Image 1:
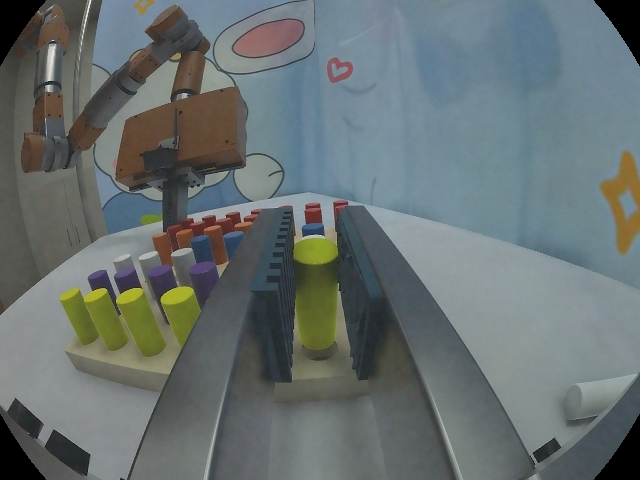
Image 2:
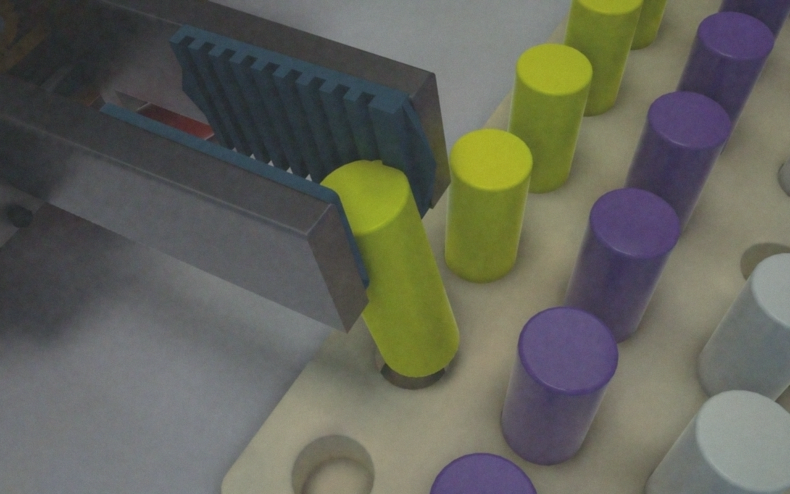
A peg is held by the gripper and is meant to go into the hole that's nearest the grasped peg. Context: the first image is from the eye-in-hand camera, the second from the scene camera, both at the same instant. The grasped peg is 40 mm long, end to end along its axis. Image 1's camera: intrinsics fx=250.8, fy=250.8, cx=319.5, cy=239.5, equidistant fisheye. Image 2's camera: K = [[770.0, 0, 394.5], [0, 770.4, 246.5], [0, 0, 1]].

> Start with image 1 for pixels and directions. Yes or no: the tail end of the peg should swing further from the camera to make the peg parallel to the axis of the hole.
Yes

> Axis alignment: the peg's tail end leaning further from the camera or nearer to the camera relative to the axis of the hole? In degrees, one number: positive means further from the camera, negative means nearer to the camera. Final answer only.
-12.5

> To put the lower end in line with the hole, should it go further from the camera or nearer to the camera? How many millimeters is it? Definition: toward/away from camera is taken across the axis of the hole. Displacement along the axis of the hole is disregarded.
Nearer, 1.5 mm

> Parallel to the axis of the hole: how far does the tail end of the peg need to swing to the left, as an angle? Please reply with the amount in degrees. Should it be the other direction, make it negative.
3.2

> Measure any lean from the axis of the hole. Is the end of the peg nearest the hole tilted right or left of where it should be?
left
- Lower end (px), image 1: (317, 335)
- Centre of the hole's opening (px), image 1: (319, 348)
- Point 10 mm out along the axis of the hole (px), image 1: (317, 329)
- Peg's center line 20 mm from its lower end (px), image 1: (316, 299)
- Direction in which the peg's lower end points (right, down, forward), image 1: [0.01, 0.86, 0.51]
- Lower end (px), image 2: (420, 342)
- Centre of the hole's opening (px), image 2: (412, 353)
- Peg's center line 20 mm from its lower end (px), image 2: (393, 278)
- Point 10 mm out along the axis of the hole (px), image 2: (412, 327)
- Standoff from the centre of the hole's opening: 5.4 mm
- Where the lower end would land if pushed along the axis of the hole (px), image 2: (420, 356)
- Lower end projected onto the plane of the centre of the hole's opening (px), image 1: (318, 345)

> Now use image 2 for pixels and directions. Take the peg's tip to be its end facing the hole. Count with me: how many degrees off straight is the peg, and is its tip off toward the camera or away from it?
3.0 degrees, toward the camera.

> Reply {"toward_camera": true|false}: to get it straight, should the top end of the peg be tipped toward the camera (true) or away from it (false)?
{"toward_camera": true}
